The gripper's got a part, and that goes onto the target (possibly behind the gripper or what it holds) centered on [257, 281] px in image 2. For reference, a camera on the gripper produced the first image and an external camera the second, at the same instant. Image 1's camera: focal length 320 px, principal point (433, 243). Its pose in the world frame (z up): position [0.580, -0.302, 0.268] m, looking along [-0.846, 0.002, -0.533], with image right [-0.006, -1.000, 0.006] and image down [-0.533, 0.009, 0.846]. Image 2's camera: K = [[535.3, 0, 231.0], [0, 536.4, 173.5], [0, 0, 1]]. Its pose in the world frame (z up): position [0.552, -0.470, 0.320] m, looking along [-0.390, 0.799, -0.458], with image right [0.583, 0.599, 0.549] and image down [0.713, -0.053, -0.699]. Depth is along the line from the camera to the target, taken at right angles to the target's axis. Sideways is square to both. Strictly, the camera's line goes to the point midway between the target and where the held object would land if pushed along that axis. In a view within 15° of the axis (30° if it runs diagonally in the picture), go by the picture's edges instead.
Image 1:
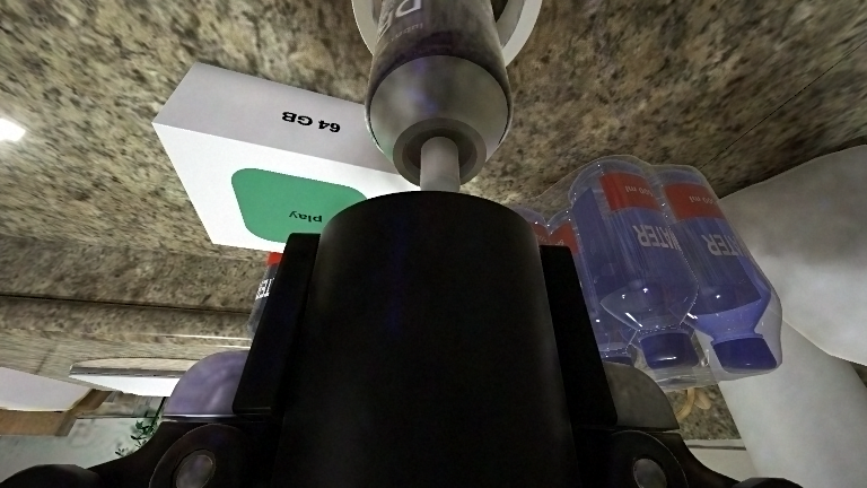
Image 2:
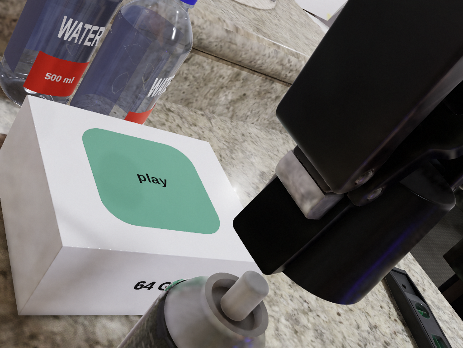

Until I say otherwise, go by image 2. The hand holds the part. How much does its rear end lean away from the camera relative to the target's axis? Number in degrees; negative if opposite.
1
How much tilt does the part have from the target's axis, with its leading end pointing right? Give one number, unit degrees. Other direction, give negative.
3
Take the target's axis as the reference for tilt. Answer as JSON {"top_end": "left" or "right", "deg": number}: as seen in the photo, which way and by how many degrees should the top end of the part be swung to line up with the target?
{"top_end": "right", "deg": 3}
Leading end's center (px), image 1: (428, 256)
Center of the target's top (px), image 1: (440, 191)
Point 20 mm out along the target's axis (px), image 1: (441, 249)
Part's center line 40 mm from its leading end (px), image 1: (427, 448)
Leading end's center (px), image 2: (307, 247)
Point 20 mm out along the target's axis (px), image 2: (289, 248)
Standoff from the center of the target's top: 24.4 mm
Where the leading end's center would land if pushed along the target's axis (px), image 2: (268, 287)
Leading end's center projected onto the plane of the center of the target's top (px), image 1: (429, 182)
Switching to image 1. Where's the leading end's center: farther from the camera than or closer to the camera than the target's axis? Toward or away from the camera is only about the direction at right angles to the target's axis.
Closer
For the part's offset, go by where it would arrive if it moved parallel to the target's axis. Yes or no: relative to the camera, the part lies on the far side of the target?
No
